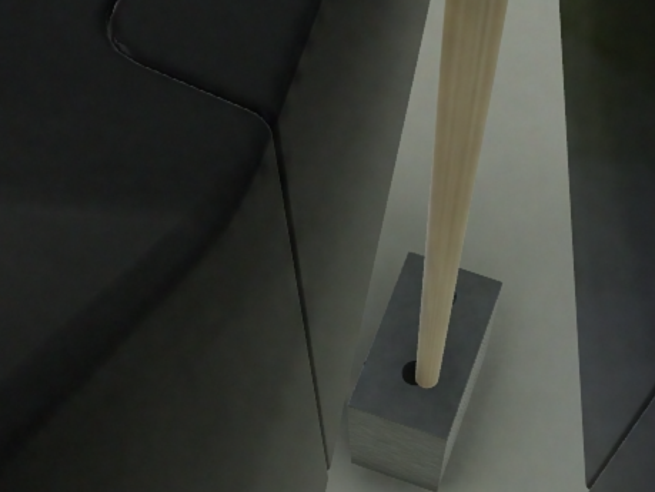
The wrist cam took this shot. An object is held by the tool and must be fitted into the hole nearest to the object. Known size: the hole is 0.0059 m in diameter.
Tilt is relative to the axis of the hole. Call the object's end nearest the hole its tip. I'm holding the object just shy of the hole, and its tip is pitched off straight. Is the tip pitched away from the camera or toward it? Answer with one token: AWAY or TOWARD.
AWAY
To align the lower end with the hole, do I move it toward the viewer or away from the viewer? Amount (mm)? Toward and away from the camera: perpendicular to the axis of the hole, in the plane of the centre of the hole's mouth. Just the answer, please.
Away, 4.2 mm
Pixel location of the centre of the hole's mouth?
(414, 373)
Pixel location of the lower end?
(426, 377)
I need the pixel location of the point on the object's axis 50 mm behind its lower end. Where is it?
(436, 305)
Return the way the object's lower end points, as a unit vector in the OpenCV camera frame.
[-0.03, 0.30, 0.95]
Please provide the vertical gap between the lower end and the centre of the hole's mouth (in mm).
9.1 mm
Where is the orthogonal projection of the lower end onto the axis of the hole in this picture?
(416, 358)
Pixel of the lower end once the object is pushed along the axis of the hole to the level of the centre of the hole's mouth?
(425, 392)
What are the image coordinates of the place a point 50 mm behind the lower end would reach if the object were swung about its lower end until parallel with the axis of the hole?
(438, 277)
